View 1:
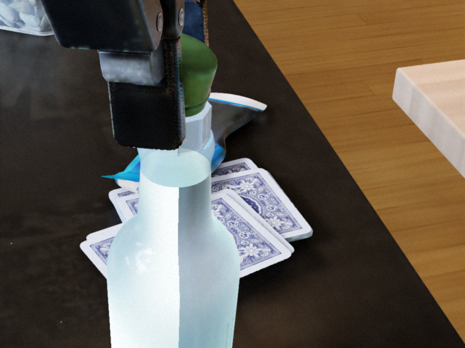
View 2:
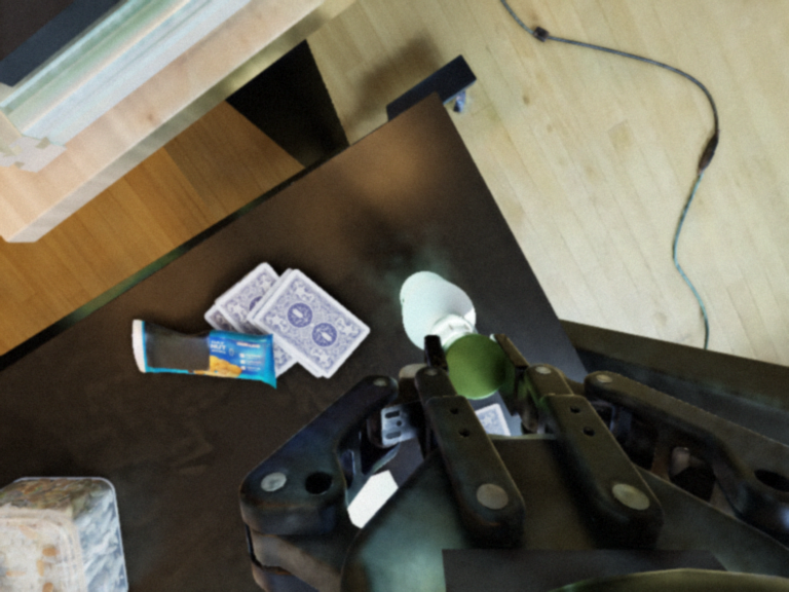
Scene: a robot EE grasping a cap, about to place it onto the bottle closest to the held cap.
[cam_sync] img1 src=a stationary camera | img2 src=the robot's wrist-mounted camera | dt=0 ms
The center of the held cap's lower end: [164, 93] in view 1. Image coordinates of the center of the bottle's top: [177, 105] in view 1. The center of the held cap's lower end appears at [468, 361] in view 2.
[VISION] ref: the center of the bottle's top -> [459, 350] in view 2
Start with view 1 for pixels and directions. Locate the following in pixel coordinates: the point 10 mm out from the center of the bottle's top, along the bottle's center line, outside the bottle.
[177, 78]
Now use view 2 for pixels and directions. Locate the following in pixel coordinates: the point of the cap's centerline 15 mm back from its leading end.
[474, 366]
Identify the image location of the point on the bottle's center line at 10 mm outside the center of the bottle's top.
[464, 357]
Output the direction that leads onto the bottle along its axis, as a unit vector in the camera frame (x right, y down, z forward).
[-0.02, -0.17, 0.99]
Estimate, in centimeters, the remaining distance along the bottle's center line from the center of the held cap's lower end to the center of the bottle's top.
0.55 cm
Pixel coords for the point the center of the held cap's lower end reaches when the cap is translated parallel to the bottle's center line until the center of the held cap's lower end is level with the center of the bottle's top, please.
[465, 357]
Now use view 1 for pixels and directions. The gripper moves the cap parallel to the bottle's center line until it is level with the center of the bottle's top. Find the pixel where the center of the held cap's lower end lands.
[163, 107]
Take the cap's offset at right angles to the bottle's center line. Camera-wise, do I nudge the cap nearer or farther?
farther
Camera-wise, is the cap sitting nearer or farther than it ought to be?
nearer
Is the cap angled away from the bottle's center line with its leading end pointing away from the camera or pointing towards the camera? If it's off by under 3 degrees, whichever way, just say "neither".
neither
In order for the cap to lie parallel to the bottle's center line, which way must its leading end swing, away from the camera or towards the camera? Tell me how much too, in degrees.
Towards, 1 degree
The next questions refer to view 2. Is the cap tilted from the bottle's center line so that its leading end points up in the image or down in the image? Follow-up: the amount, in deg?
Down, 13 degrees
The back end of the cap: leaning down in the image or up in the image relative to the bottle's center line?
Up
